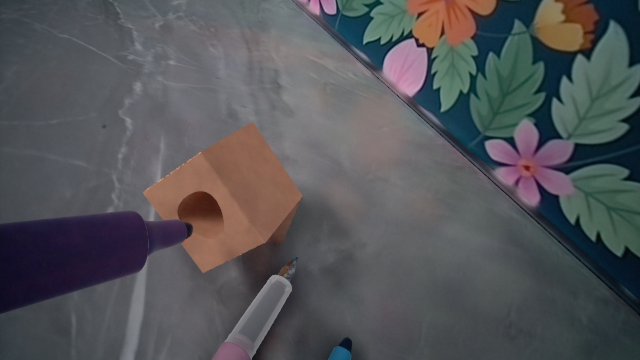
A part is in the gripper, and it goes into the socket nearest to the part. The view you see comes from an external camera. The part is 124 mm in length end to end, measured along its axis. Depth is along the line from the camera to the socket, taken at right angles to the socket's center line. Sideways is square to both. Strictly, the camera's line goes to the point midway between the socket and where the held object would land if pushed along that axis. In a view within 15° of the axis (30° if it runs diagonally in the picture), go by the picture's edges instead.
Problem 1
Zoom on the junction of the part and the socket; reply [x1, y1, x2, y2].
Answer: [0, 90, 270, 360]
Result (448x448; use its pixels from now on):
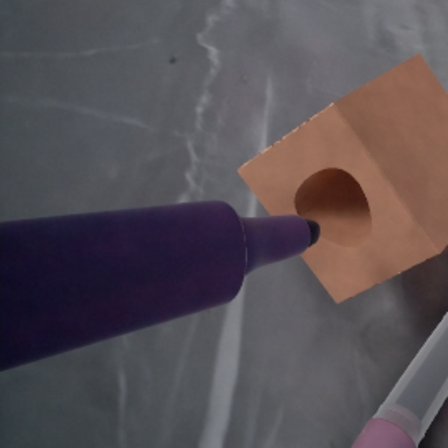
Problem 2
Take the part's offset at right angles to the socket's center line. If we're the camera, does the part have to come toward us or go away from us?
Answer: away from us
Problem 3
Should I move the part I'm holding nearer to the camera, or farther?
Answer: I should move it farther.
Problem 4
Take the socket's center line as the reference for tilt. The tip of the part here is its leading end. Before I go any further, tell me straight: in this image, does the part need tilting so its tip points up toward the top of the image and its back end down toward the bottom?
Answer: Yes
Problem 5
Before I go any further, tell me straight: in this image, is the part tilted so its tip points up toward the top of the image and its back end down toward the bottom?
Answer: No
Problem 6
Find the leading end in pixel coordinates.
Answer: (318, 232)
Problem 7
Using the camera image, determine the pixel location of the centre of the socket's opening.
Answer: (334, 208)
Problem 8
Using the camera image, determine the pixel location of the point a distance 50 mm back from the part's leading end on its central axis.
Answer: (50, 285)
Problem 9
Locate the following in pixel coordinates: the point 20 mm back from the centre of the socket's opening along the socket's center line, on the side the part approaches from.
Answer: (272, 260)
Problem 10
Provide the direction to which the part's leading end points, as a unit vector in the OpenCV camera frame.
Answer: [0.32, -0.01, 0.95]
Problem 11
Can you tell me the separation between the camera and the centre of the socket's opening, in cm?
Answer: 14.3 cm
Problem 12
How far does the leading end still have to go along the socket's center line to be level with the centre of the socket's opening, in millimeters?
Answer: 11.3 mm
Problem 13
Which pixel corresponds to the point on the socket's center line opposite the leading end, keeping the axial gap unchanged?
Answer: (301, 235)
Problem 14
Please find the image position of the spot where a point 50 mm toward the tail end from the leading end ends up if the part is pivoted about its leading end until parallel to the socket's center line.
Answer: (82, 433)
